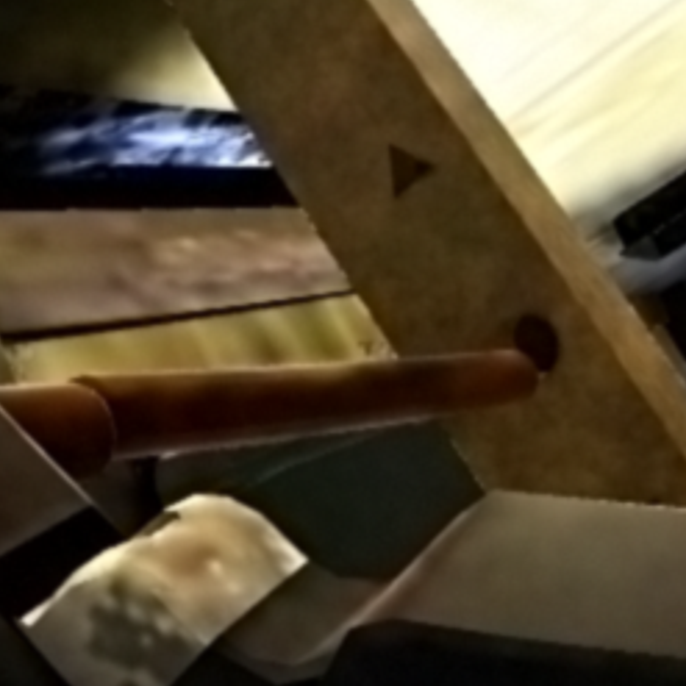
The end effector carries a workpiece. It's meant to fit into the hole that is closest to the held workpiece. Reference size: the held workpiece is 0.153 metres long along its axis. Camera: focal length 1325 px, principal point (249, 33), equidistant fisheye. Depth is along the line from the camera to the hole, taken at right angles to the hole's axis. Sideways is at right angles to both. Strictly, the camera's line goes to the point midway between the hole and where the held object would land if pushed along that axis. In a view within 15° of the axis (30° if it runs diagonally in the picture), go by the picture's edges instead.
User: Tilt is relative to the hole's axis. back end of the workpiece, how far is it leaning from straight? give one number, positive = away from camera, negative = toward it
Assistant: +4°

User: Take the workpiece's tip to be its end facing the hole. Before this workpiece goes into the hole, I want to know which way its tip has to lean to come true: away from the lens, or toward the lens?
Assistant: Away from the lens

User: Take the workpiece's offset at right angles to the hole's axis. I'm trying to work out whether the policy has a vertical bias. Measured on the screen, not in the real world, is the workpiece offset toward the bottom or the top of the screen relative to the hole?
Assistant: Bottom

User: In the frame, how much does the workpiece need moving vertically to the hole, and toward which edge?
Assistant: 5 mm, toward the top edge

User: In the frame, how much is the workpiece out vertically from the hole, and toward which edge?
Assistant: 5 mm, toward the bottom edge

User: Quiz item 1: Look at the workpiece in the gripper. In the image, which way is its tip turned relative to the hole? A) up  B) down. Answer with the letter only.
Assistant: B

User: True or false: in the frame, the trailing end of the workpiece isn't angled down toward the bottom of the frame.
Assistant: True

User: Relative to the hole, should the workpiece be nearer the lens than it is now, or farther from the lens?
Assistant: Farther

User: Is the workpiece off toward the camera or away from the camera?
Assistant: toward the camera

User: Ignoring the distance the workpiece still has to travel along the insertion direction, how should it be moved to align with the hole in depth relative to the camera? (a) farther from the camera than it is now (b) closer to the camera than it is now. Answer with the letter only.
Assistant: a
